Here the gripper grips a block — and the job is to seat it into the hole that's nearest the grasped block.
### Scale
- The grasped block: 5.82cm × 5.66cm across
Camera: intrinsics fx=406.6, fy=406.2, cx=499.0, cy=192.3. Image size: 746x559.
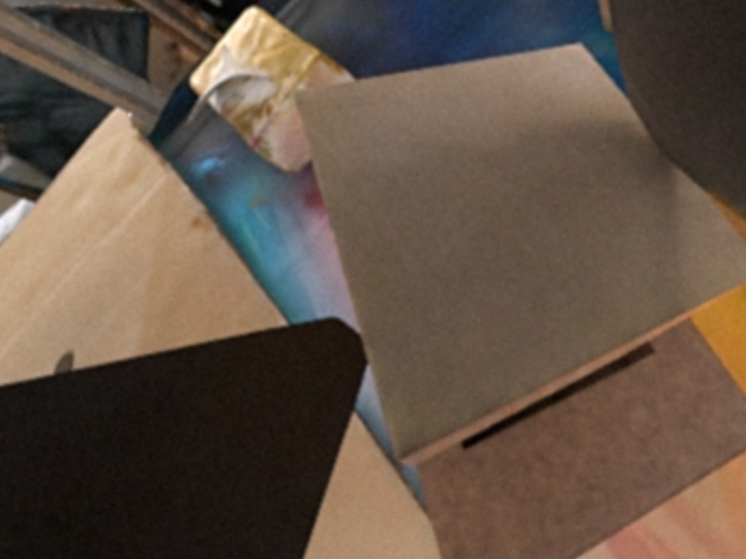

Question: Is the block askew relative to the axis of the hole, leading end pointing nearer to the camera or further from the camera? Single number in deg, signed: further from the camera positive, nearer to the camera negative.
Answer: 1

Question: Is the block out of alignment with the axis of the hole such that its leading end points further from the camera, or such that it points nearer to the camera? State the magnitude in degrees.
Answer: Further, 1 degree
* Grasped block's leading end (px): (478, 303)
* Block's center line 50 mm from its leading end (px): (511, 207)

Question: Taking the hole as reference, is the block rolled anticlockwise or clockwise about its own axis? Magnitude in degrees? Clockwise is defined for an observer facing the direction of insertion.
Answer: Anticlockwise, 1 degree

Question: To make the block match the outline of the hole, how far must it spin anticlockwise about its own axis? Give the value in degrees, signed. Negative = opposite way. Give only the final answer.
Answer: -1

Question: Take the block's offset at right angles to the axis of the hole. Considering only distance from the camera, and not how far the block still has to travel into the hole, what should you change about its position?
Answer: Move it farther from the camera

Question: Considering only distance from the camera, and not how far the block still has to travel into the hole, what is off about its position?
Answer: It is too close to the camera
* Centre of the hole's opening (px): (519, 302)
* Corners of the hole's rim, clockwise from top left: (399, 258), (559, 200), (656, 352), (462, 451)

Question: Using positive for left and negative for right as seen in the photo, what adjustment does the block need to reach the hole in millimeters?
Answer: -12.1 mm

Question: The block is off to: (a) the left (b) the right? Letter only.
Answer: a
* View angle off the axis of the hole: 21 degrees

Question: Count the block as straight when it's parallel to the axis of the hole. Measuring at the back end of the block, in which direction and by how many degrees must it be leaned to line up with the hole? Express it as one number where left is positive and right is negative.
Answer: +8°

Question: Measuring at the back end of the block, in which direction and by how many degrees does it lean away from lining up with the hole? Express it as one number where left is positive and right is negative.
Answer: -8°
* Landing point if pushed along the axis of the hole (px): (478, 315)
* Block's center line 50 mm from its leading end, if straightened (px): (474, 201)
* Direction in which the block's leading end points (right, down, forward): [-0.16, 0.56, 0.81]
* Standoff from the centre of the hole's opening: 10.1 mm
